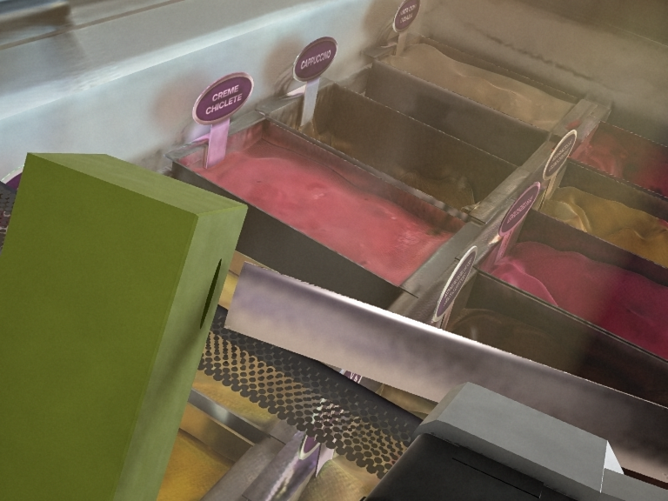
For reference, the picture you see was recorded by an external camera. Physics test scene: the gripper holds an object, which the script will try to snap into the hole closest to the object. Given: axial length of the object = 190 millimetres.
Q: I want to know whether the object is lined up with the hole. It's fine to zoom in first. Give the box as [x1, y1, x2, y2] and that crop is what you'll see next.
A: [130, 141, 490, 501]
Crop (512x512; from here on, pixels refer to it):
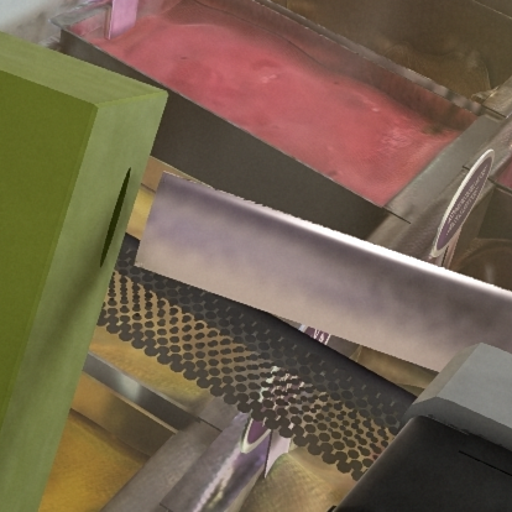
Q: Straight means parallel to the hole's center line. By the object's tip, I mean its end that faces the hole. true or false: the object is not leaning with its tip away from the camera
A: true
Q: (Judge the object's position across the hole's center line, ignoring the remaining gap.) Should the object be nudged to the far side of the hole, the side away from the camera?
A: No
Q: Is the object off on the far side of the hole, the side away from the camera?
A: Yes
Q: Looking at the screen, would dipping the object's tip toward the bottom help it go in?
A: No
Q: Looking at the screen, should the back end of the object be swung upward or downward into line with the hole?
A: downward
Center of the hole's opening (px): [115, 218]
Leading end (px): [148, 218]
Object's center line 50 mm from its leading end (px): [445, 321]
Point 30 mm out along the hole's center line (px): [293, 285]
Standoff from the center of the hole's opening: 4.0 mm
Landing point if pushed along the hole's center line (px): [125, 209]
